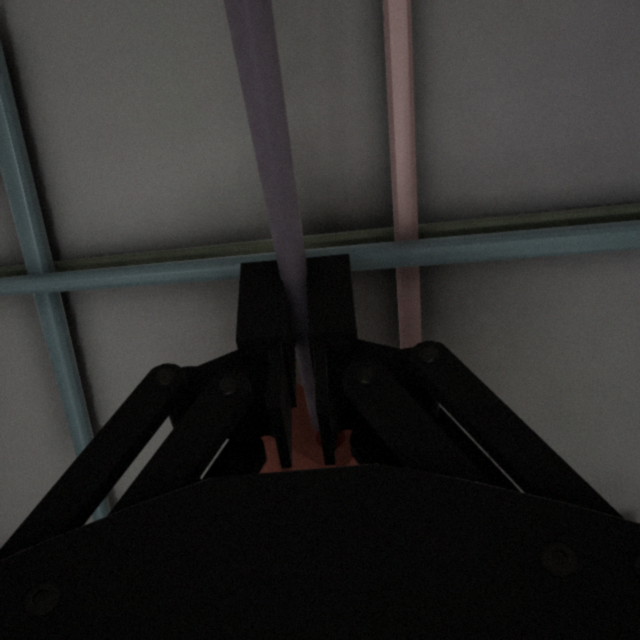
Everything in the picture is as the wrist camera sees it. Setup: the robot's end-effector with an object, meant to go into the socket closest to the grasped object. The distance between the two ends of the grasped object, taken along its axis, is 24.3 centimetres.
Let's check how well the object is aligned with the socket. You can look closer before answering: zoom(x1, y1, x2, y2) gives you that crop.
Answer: zoom(250, 350, 380, 480)
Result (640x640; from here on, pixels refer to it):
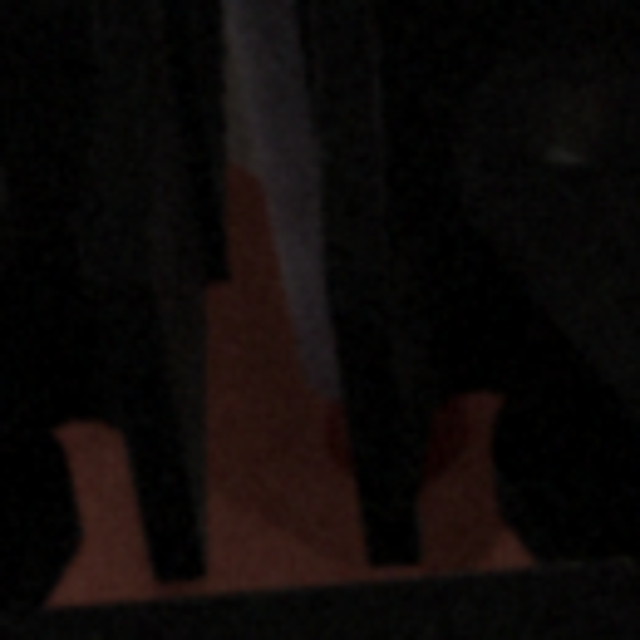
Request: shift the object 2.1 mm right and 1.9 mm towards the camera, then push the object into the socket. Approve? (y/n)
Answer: No. Tilt the object's tail end 4.0° towards the camera, pivoting on its leading end. Then make that move, and guide it straight in.
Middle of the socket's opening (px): (396, 426)
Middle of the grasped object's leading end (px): (343, 379)
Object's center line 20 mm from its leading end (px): (300, 121)
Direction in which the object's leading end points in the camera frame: [0.09, 0.64, 0.76]
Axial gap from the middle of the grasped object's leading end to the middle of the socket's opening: 1.5 mm
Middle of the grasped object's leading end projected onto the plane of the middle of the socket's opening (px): (345, 394)
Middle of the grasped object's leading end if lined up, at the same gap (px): (394, 410)
